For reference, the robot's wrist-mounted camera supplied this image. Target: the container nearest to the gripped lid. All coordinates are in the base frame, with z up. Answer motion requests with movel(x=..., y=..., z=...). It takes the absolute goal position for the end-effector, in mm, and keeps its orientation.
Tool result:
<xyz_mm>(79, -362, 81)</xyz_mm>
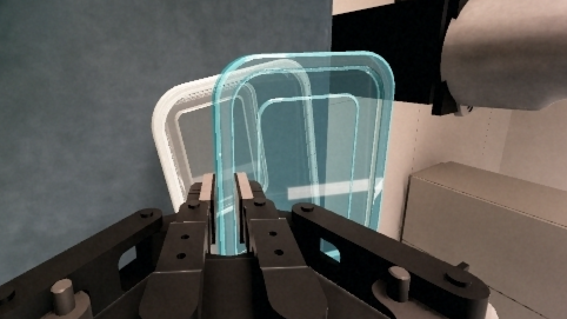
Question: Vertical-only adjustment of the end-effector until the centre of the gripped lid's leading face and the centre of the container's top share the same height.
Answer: movel(x=79, y=-362, z=58)
